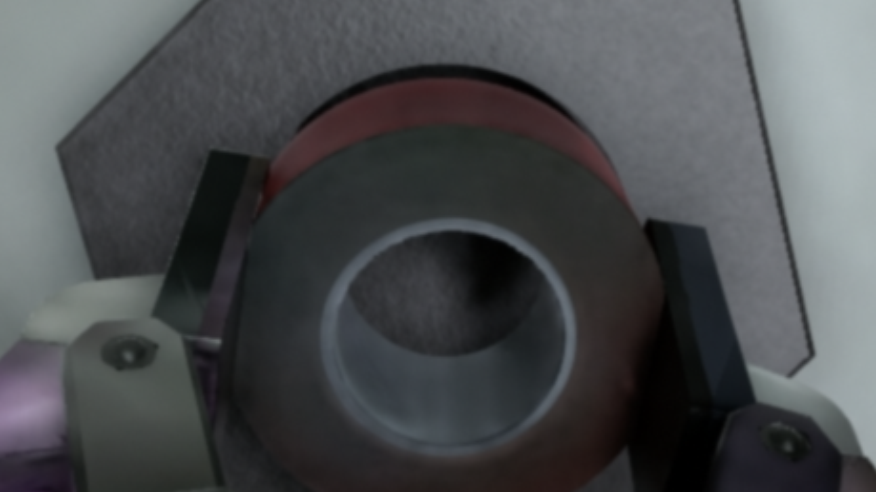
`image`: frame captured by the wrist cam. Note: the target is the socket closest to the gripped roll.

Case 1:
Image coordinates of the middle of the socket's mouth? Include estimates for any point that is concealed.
(443, 253)
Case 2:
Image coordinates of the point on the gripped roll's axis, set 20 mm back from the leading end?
(445, 326)
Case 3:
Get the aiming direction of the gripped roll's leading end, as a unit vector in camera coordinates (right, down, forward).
[-0.04, -0.33, 0.94]
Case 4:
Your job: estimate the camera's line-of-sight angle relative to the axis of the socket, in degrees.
10 deg
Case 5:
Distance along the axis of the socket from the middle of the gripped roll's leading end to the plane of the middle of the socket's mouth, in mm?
Unclear from nearly end-on: probably 0 to 14 mm. A look from the side would help.
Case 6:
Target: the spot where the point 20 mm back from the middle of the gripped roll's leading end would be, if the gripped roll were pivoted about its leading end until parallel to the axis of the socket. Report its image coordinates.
(444, 295)
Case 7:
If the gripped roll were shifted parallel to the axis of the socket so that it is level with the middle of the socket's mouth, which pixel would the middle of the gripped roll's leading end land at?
(440, 252)
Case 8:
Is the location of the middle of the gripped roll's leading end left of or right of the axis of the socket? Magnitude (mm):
Left, 0.4 mm
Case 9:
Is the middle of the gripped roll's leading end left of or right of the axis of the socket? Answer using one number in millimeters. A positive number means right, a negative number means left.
-0.4
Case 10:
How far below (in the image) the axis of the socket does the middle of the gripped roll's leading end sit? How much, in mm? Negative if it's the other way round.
-0.2
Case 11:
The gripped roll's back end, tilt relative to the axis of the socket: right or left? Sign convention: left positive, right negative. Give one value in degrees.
0
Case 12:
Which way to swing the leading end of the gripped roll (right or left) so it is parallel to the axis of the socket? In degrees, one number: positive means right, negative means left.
0
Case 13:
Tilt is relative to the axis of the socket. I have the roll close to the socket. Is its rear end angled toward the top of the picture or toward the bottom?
Bottom
